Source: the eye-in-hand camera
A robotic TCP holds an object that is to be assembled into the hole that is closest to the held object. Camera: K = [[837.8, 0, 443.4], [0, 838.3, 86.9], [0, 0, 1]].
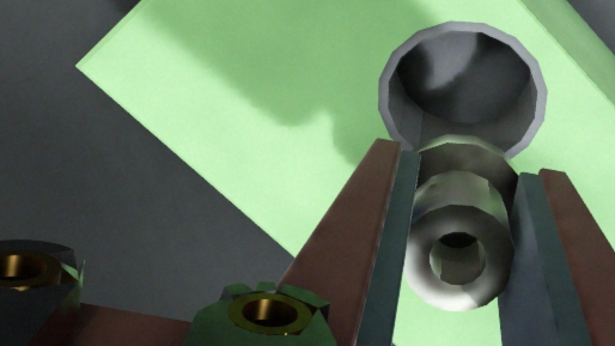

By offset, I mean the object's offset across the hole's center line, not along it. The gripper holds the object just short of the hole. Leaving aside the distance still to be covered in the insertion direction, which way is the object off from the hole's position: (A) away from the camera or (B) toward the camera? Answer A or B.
A
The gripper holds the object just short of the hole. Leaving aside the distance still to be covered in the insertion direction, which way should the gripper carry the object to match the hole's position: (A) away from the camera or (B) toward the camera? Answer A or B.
B
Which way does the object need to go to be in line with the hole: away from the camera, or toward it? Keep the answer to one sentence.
It needs to go toward the camera.
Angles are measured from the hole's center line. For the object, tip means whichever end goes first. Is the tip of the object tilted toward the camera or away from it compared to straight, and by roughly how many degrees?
Away from the camera, 16°
